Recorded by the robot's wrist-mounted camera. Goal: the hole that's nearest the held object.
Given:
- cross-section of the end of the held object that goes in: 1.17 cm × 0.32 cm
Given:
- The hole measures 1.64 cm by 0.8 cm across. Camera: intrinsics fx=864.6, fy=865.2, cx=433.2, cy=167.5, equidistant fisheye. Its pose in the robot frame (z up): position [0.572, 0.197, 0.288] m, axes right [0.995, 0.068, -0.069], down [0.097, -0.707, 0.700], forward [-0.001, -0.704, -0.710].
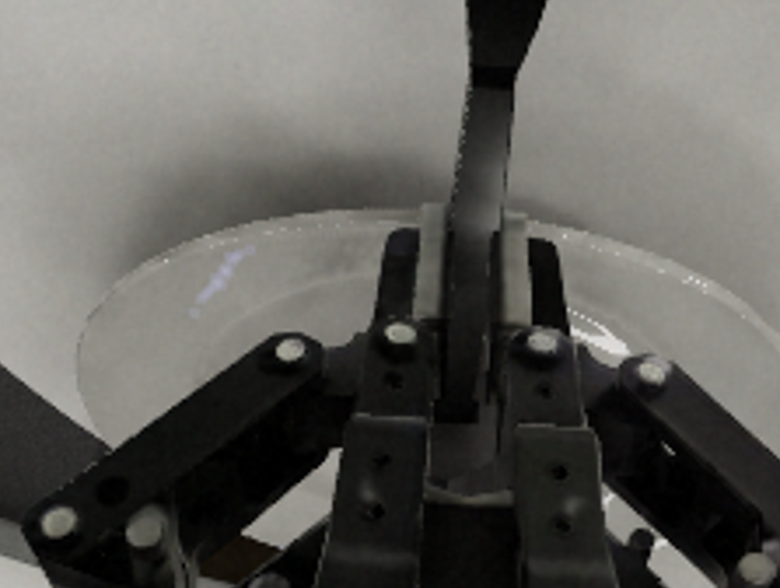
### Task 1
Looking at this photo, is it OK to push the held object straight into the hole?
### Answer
Yes. It's lined up and straight, so guide it straight in.
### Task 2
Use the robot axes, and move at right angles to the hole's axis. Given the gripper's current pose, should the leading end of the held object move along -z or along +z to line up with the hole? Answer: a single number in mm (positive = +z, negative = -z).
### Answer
-0.6
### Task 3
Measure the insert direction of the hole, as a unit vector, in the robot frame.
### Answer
[0.00, -1.00, 0.00]
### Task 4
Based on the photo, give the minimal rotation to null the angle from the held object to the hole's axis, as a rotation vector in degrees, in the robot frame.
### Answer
[0, 0, -1]
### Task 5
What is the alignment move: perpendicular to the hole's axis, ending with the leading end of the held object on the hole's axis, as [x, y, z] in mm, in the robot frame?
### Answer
[0.0, 0.0, -0.6]
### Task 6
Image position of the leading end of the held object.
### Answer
x=449, y=408
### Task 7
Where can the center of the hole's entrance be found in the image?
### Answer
x=448, y=410
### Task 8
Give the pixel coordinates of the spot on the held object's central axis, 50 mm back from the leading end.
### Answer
x=463, y=297
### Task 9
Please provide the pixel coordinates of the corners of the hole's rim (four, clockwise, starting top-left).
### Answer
x=419, y=396, x=478, y=399, x=479, y=424, x=418, y=422
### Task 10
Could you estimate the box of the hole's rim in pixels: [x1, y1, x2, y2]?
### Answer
[418, 396, 479, 424]
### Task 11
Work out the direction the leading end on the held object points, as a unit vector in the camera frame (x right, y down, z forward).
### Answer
[-0.05, 0.71, 0.70]
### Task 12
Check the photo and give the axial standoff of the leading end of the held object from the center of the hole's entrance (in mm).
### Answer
2.1 mm
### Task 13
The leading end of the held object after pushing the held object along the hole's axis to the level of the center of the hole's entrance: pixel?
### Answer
x=448, y=412
